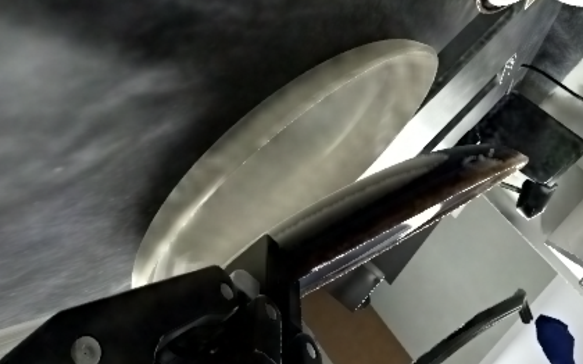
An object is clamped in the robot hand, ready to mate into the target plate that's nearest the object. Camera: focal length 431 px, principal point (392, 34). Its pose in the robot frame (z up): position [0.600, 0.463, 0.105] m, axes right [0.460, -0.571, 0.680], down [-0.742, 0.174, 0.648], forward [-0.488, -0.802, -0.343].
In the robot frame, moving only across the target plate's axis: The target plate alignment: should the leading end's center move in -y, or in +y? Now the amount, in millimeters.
0 mm

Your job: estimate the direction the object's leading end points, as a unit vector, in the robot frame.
[0.16, -0.23, -0.96]

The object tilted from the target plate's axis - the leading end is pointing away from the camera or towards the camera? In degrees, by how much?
away, 1°

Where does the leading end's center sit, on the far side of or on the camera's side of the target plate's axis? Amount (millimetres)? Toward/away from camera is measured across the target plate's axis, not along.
Hard to tell from this view: somewhere between 13 mm to the camera's side and 4 mm to the far side. I'd look again from closer, or from another side.

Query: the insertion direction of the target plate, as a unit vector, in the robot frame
[0.00, 0.00, -1.00]

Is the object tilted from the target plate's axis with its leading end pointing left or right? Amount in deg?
right, 16°

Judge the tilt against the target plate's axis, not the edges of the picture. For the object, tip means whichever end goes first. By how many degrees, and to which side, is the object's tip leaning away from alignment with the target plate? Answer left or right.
16 degrees, right

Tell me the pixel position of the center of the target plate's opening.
(318, 177)

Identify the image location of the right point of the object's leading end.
(459, 153)

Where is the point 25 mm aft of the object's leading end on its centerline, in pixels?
(366, 251)

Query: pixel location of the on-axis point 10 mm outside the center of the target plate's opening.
(327, 188)

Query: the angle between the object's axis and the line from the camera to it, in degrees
82°

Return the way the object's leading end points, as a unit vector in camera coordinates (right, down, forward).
[-0.45, -0.78, 0.43]

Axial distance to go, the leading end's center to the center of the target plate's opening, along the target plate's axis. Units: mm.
30 mm

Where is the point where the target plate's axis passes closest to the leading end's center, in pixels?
(347, 213)

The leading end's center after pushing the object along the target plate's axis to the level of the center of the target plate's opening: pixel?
(319, 175)

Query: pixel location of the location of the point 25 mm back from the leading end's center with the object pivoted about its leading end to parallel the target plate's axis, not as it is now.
(375, 244)

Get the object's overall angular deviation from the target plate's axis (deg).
16°
